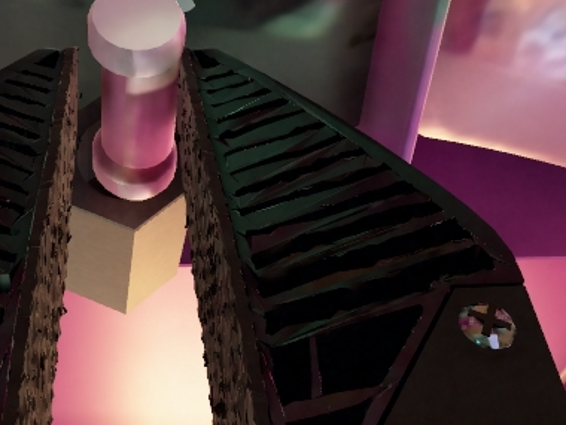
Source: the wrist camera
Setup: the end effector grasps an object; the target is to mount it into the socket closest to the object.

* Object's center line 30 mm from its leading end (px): (146, 44)
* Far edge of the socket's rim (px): (125, 115)
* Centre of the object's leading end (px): (133, 166)
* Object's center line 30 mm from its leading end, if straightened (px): (143, 66)
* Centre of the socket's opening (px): (122, 156)
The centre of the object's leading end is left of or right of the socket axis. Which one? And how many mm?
Right, 1.9 mm
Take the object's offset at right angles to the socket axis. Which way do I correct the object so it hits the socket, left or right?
left
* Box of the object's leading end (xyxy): [92, 131, 175, 203]
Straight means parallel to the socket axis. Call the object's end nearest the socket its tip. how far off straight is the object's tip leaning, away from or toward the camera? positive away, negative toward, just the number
-6.5°
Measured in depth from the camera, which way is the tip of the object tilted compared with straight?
Toward the camera
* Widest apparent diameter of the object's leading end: 83 px
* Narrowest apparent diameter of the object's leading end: 71 px
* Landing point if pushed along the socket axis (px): (133, 170)
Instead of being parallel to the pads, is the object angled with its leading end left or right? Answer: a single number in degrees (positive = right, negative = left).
-2.6
